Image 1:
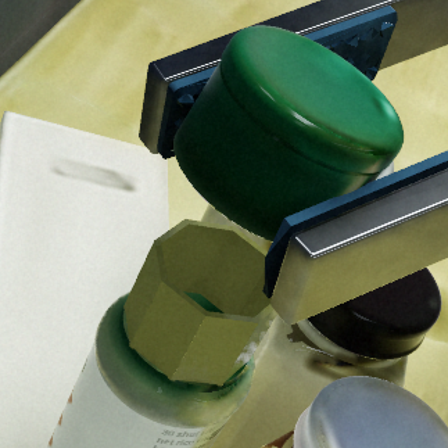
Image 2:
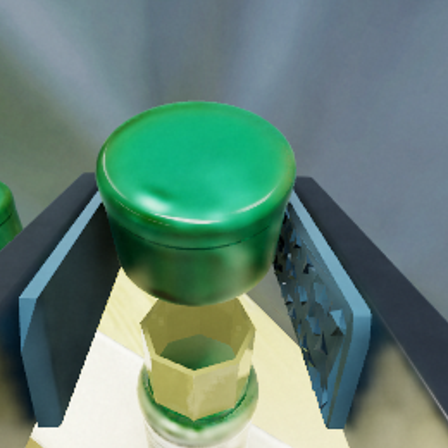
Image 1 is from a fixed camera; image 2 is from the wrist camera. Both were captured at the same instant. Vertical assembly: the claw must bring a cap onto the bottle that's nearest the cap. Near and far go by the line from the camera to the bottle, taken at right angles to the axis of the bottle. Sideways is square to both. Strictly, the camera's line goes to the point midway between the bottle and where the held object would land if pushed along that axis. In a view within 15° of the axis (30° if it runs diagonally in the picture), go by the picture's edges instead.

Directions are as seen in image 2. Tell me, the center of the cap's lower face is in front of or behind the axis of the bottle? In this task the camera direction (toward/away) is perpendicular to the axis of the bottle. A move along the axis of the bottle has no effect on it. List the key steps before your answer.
Image 2: lower end at (195, 239), bottle at (197, 325)
Image 1: lower end at (254, 184), bottle at (221, 269)
Let g be the gap along the axis, d the offset away from image 2's camera, and s the offset to the right in image 2
s ≈ -0.2 mm
In image 2 it looks 18.5 mm out along the axis: 0.64 g + 0.77 d = 18.5
In image 1 it looks 16.6 mm out along the axis: 0.77 g - 0.53 d + 0.36 s = 16.6
Solving: g = 24.3 mm, d = 3.8 mm
So: behind

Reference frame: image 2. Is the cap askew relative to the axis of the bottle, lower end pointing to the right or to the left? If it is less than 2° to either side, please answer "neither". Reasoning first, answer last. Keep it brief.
Lower end at (195, 239)
20 mm back along its center line: (195, 166)
If it were straight, that would be at (195, 155)
The difference has a component of 0.2 px to the right
At about 5.48 px/mm, that's 0.2 / 5.48 = 0.0 mm
Its rear end leans asin(0.0 / 20) = 0° that way
So: neither

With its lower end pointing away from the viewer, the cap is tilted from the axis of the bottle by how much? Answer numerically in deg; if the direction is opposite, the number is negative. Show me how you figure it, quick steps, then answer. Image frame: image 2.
If it were straight, the cap would be seen about 51° from end-on
It's seen about 41° from end-on
Its rear end leans 51 - 41 = 10° toward the viewer, so its lower end points away from the viewer
So: +10
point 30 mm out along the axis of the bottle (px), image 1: (280, 157)
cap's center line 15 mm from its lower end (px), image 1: (297, 120)
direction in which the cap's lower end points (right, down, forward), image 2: [0.02, 0.62, 0.79]
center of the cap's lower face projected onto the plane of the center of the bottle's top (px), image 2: (196, 314)
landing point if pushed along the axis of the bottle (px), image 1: (207, 273)

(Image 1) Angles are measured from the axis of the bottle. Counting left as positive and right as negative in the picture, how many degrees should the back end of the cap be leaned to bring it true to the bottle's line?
6°

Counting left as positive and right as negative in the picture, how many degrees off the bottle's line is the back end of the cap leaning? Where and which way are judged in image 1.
-6°

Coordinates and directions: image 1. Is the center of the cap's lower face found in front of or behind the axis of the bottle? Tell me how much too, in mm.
3.2 mm in front

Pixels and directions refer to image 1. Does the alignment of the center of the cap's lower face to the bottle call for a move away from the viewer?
yes
